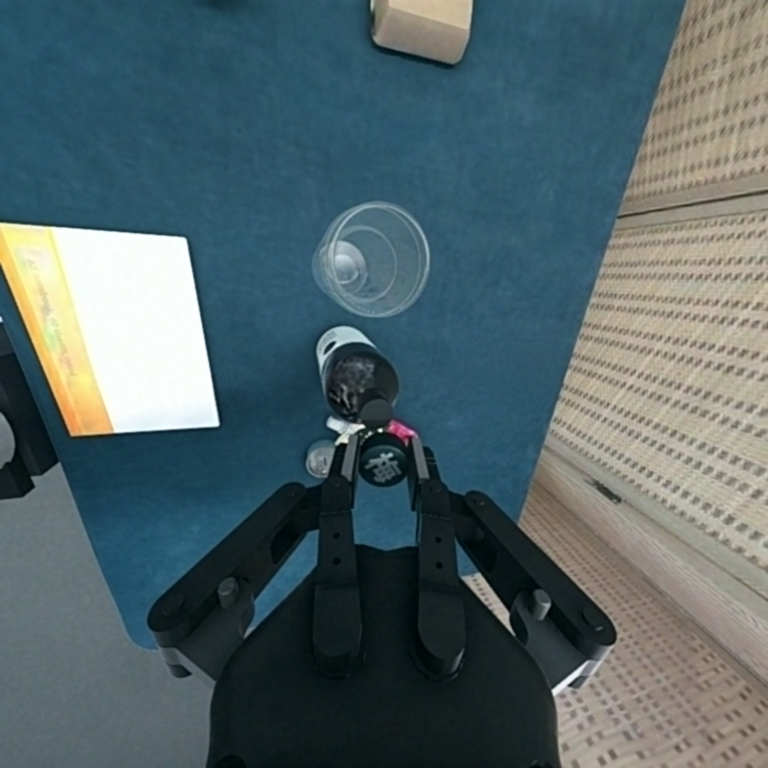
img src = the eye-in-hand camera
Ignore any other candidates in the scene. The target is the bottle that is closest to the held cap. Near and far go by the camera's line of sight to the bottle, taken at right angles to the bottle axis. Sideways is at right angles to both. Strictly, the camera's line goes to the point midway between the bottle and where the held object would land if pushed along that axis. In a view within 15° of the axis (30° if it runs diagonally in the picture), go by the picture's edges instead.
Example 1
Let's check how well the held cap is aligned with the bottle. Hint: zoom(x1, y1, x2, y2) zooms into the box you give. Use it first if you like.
zoom(320, 390, 430, 500)
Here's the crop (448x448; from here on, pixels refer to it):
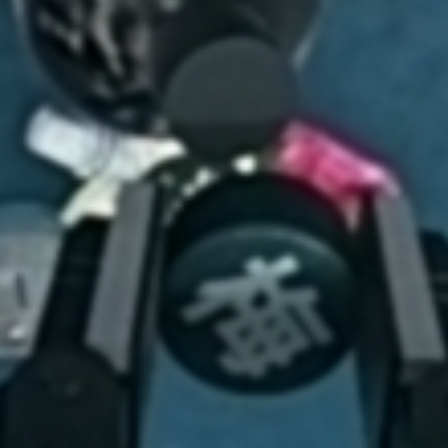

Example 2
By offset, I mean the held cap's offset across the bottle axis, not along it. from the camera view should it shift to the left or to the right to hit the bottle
to the right

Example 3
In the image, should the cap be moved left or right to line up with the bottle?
Right

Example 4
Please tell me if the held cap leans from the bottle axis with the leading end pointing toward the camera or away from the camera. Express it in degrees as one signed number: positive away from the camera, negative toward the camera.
+6

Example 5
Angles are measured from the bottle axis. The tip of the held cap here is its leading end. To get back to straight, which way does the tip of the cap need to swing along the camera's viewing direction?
Toward the camera

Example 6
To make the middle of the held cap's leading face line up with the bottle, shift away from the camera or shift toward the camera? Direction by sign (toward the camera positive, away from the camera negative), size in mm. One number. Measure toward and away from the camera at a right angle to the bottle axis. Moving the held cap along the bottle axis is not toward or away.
+9.1

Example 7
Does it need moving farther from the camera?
No.

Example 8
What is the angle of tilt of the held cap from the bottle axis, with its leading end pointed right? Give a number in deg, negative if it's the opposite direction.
+14

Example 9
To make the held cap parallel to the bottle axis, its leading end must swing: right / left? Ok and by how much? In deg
left, 14°

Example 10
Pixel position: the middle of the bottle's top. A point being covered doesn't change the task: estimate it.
(232, 101)

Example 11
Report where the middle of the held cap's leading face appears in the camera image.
(258, 253)

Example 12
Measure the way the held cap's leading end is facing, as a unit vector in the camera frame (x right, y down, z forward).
[-0.01, -0.36, 0.93]

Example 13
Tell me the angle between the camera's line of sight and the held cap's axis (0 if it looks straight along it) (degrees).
35°

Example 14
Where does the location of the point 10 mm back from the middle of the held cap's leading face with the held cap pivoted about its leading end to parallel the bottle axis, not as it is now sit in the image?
(277, 293)

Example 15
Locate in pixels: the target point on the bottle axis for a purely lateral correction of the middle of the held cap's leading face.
(278, 187)

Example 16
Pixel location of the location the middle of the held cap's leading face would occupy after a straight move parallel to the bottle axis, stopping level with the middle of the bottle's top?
(216, 160)

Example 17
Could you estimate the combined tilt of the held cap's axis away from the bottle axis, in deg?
15°
